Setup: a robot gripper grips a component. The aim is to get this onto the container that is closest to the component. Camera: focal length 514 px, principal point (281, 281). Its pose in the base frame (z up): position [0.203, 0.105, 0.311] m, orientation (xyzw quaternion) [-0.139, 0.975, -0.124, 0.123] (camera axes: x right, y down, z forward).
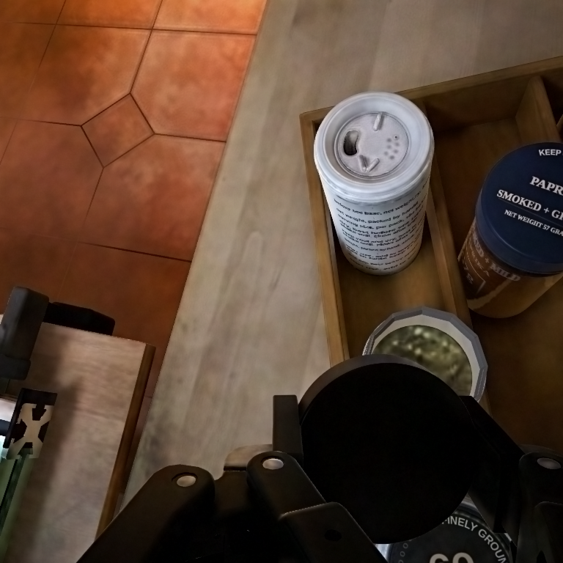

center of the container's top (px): (423, 364)
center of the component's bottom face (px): (376, 438)
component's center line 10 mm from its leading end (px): (384, 451)
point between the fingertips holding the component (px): (368, 420)
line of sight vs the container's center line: 8°
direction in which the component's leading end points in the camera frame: [-0.04, -0.07, 1.00]
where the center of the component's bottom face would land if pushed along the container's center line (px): (379, 437)
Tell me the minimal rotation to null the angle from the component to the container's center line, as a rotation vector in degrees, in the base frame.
[15, 19, 0]
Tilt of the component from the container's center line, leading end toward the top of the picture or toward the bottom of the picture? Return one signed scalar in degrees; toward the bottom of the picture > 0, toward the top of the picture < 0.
-20
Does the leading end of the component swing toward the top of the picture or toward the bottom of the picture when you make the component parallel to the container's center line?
down
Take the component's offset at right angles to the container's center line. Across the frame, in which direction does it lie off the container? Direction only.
left
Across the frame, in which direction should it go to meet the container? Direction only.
right
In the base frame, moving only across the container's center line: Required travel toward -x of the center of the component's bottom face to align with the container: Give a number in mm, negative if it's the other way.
8.7
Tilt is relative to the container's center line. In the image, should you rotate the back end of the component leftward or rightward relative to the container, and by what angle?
Leftward, 13°
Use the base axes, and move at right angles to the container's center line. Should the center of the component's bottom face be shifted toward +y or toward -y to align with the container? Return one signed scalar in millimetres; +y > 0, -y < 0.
-29.9
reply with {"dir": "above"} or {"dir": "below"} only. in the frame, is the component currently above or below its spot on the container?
{"dir": "below"}
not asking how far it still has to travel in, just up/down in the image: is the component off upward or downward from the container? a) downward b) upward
a
